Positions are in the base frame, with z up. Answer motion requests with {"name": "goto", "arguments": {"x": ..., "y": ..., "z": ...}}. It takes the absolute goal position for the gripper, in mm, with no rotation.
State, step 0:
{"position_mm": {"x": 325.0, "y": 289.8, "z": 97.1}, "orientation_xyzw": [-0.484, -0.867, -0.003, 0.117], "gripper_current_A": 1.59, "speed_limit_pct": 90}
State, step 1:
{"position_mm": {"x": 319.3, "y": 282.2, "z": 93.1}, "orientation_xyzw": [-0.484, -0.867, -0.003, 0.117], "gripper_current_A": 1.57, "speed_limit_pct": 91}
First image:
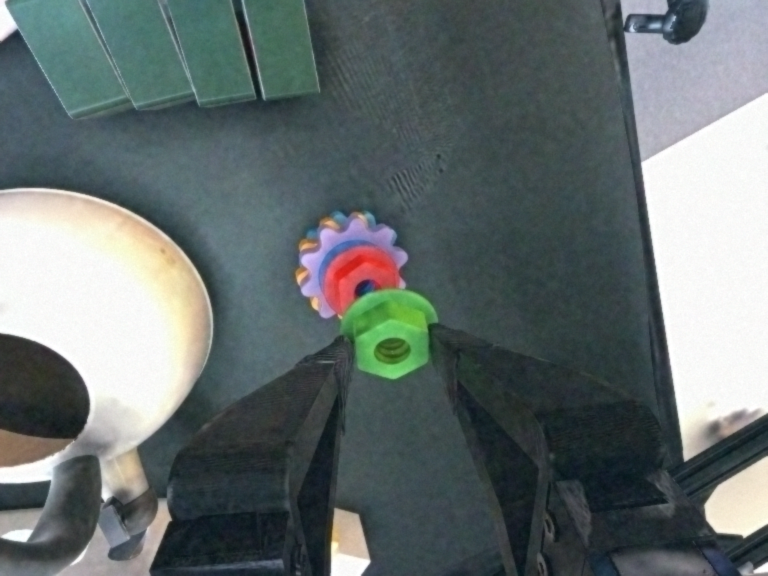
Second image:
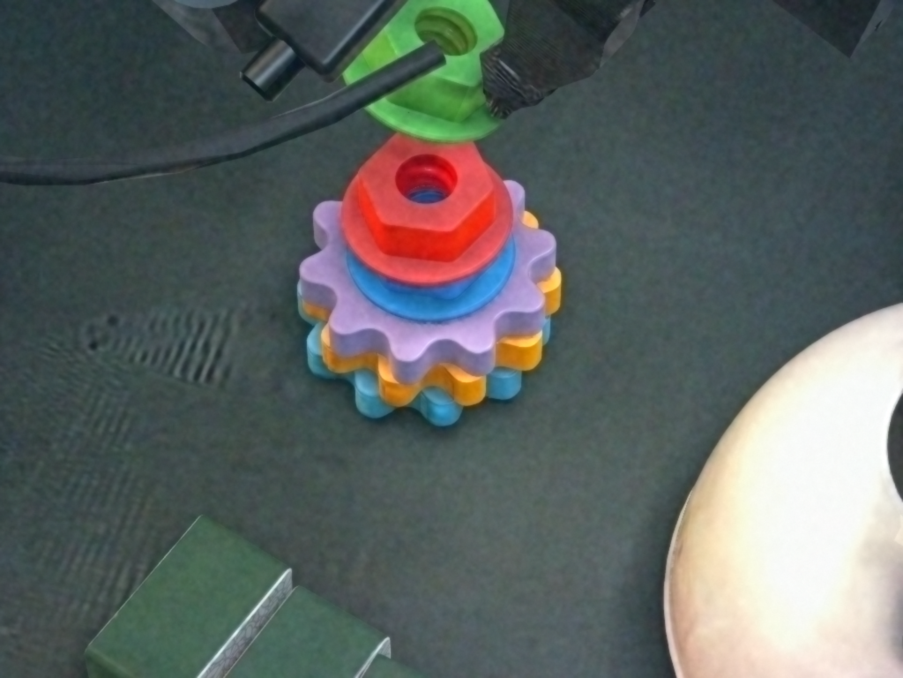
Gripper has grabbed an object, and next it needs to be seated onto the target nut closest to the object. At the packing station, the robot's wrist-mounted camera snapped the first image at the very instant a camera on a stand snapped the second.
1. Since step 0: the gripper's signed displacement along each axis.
{"x": -5.7, "y": -7.6, "z": -4.0}
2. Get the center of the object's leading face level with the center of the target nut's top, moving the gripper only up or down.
{"name": "goto", "arguments": {"x": 319.3, "y": 282.2, "z": 62.7}}
